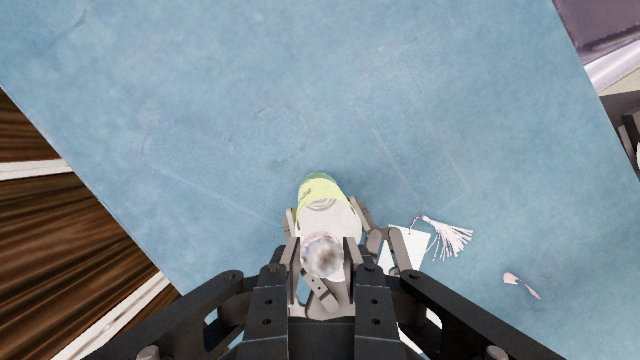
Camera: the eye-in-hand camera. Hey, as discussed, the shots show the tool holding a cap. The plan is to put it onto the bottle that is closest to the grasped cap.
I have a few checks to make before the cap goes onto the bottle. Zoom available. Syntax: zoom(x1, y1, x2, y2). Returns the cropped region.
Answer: zoom(240, 150, 370, 280)
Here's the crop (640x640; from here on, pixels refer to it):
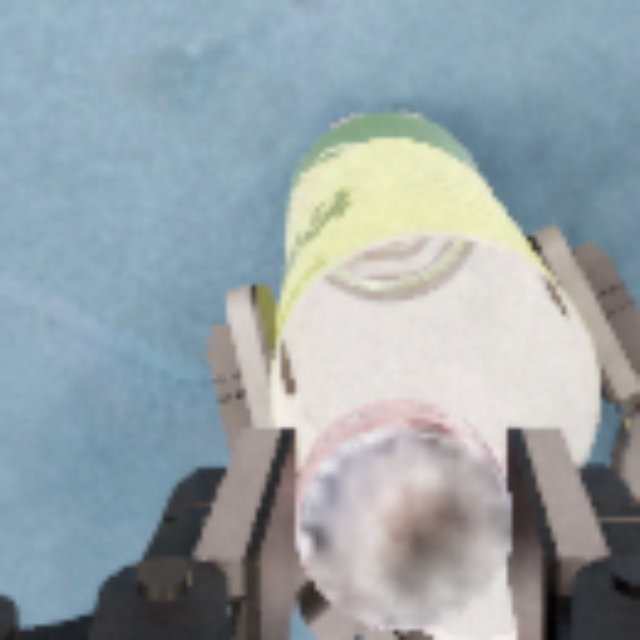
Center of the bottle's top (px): [480, 568]
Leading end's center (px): [401, 502]
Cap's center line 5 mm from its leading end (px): [400, 517]
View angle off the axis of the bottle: 29.1°
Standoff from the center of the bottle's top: 6 mm
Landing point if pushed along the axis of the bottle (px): [400, 481]
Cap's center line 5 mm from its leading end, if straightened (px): [401, 520]
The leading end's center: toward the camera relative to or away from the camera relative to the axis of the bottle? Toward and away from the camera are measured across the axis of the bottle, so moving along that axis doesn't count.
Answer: Toward
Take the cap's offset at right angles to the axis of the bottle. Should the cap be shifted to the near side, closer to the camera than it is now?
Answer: No
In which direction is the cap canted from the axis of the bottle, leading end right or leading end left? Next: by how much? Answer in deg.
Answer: Right, 0.6°
